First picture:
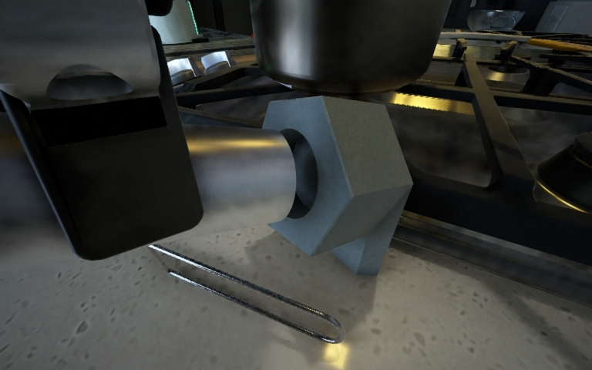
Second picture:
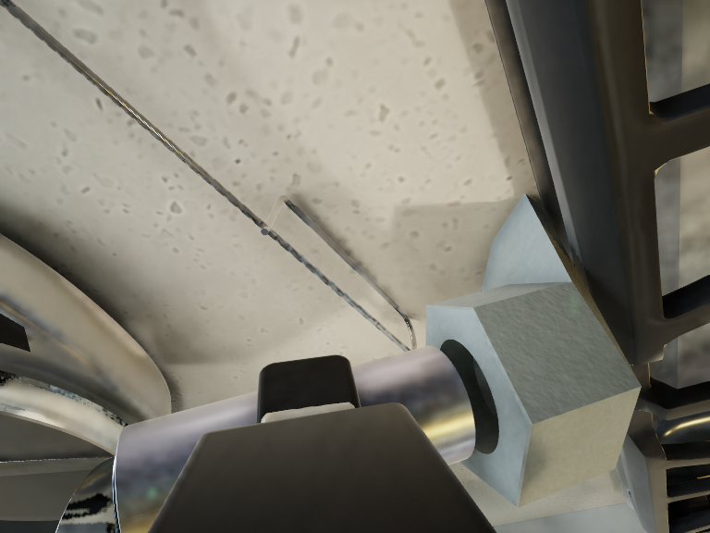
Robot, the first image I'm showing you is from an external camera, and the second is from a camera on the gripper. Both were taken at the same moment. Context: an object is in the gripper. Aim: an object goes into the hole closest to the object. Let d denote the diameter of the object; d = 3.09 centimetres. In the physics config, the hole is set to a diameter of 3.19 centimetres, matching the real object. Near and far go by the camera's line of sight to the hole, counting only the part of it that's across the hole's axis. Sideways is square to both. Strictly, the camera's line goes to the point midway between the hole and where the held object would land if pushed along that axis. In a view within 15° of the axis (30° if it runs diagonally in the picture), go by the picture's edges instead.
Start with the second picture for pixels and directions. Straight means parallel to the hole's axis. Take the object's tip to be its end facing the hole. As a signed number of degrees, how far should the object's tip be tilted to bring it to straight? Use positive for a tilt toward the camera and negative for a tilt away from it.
+3°
